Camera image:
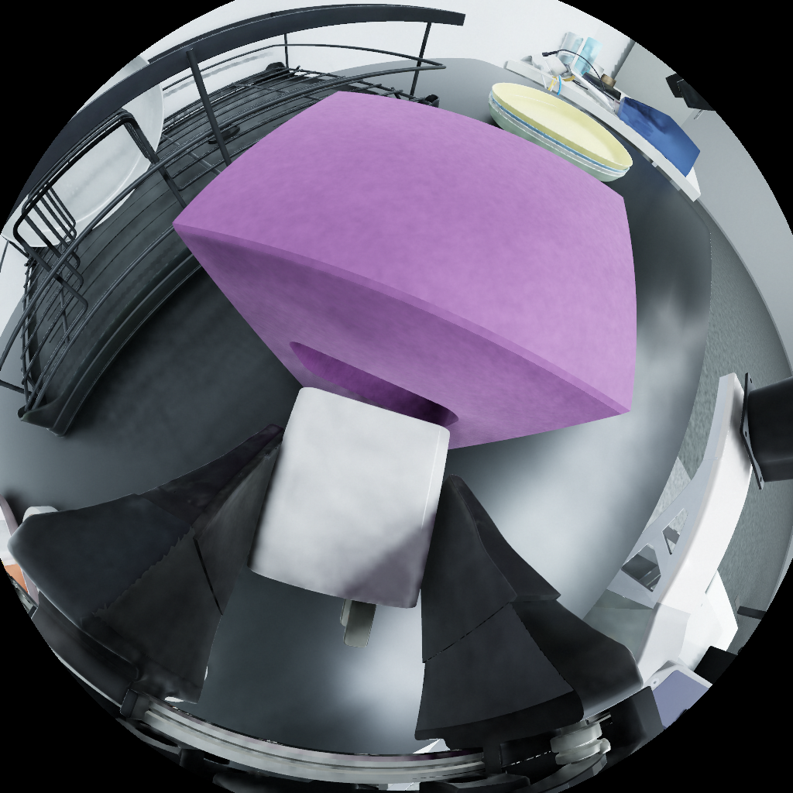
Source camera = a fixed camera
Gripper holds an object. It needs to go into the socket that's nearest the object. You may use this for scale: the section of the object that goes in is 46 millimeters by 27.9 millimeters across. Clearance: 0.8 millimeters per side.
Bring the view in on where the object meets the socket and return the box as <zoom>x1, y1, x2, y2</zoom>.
<zoom>220, 290, 700, 770</zoom>
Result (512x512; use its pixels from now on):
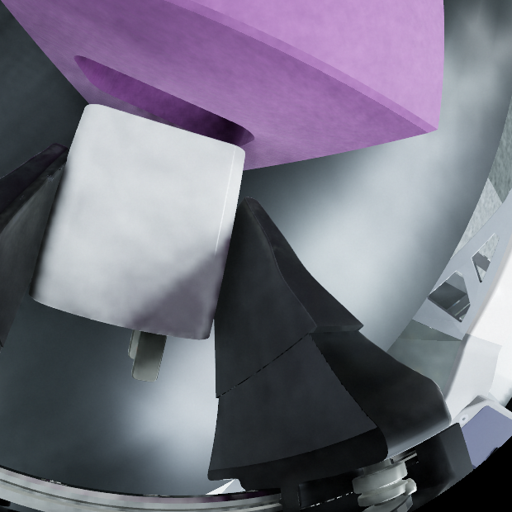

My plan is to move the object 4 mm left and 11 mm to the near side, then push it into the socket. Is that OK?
Not yet. Swing the object's rear end 9° left and 13° to the far side, pivoting on its leading end. Twist it 5° counterclockwise, as seen from its rear end. Then make that move, and push it straight in.

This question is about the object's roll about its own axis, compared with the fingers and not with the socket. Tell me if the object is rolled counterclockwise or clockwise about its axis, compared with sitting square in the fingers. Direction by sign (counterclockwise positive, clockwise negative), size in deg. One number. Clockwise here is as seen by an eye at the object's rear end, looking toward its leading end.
0

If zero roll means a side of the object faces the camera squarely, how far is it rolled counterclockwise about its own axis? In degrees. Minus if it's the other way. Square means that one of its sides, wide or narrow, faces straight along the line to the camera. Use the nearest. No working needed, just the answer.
-4

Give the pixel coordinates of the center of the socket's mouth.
(161, 106)

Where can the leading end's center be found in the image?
(161, 140)

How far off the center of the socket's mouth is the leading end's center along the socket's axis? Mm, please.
7 mm

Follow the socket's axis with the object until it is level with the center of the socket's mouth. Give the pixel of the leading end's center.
(171, 120)
